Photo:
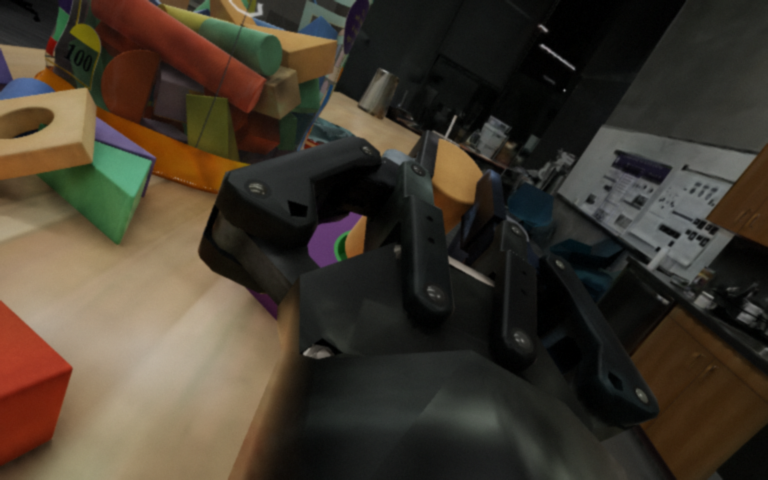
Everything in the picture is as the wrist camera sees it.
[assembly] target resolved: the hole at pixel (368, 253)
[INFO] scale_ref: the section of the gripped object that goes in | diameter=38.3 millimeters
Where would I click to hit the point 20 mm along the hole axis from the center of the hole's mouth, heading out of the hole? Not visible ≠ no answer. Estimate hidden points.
x=376, y=231
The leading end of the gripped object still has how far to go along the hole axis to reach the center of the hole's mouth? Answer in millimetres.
24.7 mm
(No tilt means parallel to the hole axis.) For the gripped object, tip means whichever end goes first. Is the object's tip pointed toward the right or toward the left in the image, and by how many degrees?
Toward the left, 15.1°
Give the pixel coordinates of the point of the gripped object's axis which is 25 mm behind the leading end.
x=396, y=230
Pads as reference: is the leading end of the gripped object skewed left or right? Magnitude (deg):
Left, 1.1°
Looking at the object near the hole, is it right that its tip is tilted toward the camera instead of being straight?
No
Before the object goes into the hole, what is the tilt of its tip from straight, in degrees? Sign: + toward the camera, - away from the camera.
-6.2°
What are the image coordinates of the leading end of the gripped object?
x=374, y=254
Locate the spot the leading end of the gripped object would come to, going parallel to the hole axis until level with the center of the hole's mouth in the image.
x=364, y=282
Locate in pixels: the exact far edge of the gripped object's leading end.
x=383, y=232
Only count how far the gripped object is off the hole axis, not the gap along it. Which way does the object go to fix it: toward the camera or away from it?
Away from the camera, 25.7 mm.
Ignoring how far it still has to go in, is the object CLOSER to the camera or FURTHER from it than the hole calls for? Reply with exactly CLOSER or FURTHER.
CLOSER
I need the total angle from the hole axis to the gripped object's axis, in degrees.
16.3°
